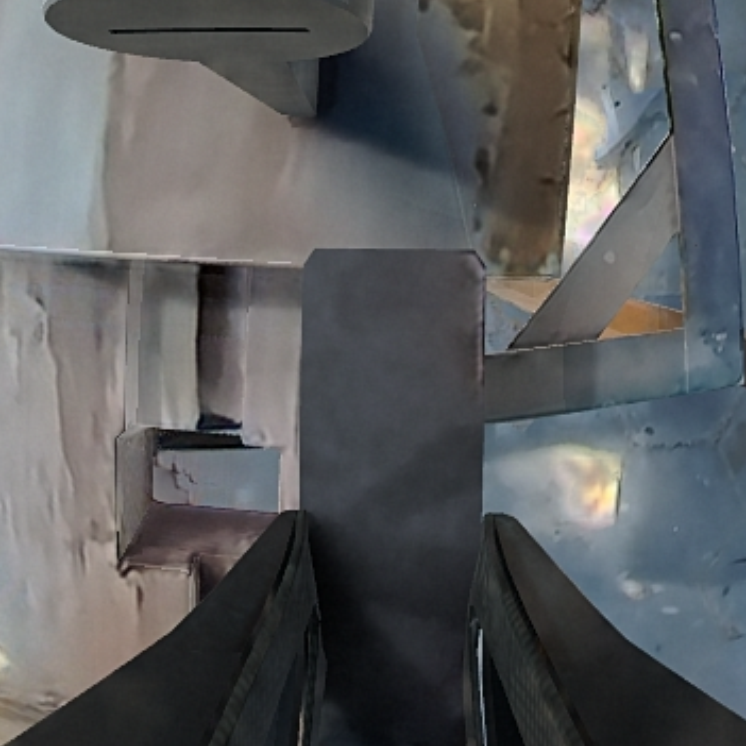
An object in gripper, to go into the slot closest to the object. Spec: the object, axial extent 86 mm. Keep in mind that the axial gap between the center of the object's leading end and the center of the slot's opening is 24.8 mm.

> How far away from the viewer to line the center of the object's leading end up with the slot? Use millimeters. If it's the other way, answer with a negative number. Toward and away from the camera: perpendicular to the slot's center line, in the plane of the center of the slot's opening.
-5
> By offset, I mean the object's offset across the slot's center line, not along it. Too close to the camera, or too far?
Too far.
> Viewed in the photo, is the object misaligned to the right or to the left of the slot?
Right
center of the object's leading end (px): (395, 248)
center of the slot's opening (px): (206, 30)
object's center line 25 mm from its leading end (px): (391, 446)
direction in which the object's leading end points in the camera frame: [0.02, -1.00, -0.01]
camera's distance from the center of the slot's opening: 9.0 cm
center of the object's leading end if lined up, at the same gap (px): (195, 243)
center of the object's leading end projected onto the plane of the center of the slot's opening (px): (402, 47)
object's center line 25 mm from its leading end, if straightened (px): (389, 446)
